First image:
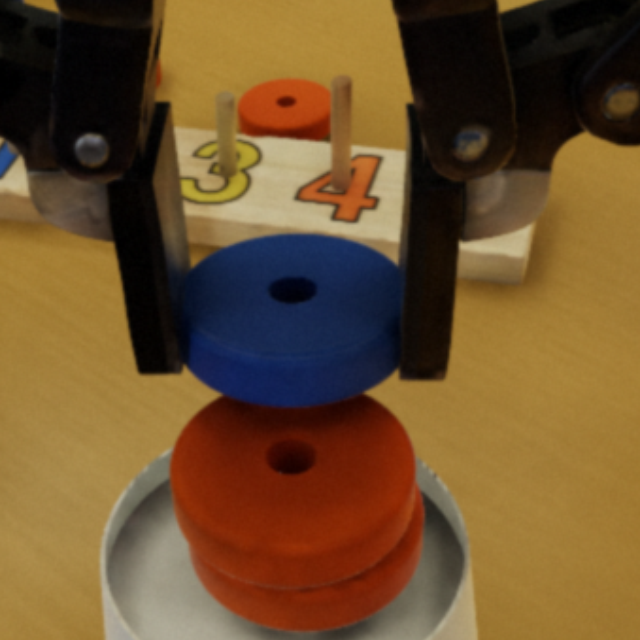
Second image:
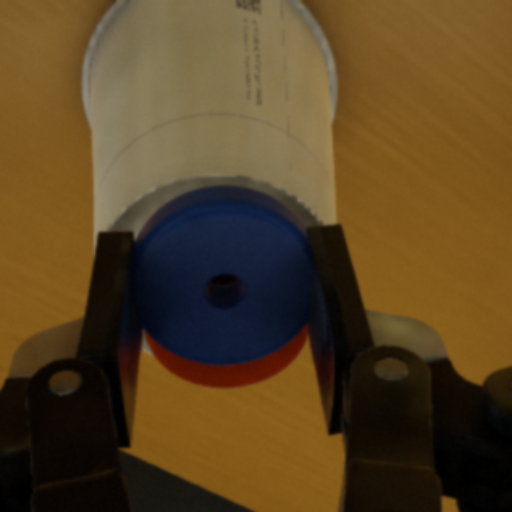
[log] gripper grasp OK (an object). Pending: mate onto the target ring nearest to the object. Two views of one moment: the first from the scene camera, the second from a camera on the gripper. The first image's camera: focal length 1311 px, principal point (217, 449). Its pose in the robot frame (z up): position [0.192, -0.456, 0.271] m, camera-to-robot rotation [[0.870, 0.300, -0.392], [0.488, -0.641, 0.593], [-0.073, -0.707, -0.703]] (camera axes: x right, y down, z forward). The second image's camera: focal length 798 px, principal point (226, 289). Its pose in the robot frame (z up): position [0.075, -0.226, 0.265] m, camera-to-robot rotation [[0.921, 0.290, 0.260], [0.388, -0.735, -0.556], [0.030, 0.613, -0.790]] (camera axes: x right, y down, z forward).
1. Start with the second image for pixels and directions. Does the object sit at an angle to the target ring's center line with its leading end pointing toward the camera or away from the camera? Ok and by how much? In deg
Away, 6°
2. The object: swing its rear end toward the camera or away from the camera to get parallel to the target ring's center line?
Away
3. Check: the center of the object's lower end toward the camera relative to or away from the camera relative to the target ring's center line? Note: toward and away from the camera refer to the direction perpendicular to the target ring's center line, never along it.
Toward
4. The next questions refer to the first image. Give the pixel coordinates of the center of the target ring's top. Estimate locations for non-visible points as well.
(291, 455)
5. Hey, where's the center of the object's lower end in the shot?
(294, 341)
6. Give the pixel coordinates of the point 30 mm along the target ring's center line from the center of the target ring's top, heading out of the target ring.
(284, 298)
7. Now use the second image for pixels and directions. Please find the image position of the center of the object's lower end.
(223, 266)
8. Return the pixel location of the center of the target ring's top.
(227, 332)
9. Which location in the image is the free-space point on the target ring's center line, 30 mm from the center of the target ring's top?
(232, 433)
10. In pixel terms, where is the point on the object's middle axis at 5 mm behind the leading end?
(224, 278)
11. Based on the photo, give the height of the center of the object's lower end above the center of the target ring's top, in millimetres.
4.2 mm
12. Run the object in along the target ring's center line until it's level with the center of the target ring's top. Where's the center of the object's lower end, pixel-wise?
(222, 254)
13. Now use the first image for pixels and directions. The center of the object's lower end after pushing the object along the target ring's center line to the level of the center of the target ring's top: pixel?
(294, 361)
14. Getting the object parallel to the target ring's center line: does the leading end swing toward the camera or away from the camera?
Away
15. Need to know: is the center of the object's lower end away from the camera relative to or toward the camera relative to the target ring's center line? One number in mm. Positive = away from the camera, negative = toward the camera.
21.5
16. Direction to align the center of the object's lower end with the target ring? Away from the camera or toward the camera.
Toward
